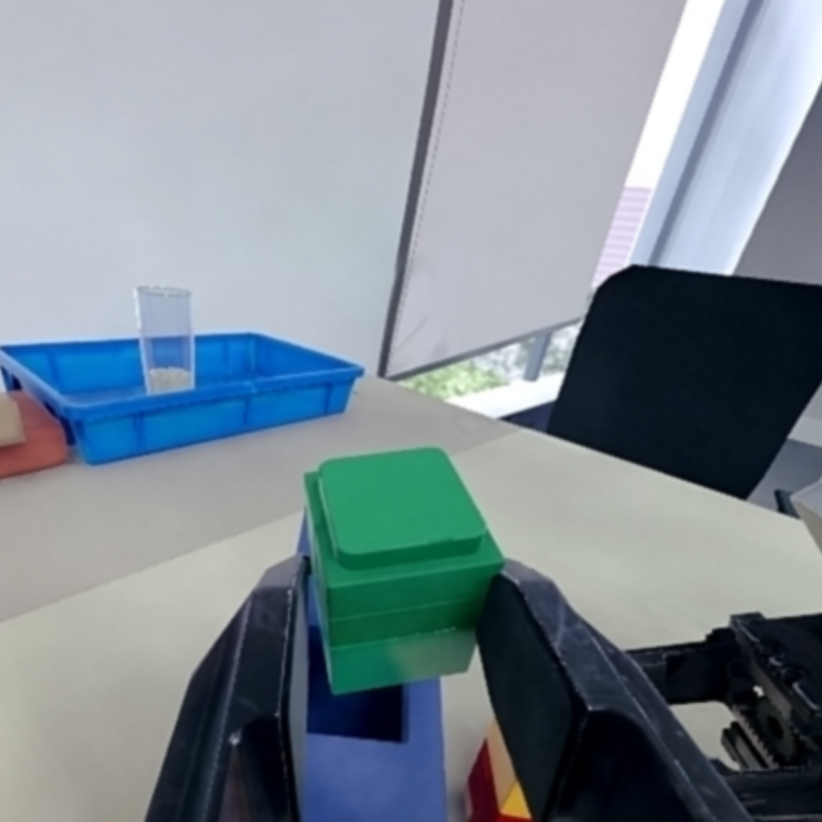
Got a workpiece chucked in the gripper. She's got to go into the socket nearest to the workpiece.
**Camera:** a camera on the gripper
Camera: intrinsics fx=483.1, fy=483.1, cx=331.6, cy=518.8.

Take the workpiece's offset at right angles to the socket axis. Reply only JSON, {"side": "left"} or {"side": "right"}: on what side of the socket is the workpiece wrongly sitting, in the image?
{"side": "right"}
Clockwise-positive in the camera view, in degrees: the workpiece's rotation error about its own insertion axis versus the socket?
-16°
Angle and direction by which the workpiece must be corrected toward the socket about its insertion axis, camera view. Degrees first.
16° clockwise
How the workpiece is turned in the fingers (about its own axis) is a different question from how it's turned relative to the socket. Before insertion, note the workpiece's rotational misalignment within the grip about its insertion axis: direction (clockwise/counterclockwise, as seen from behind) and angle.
Counterclockwise, 9°
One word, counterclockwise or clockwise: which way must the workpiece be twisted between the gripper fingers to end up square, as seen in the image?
clockwise
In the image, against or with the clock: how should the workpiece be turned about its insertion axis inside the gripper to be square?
with the clock
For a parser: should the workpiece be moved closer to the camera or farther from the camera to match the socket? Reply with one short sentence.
It should be moved closer to the camera.
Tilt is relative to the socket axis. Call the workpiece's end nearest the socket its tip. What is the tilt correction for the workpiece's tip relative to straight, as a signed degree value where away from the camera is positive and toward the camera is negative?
+4°
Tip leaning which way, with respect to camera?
Toward the camera.
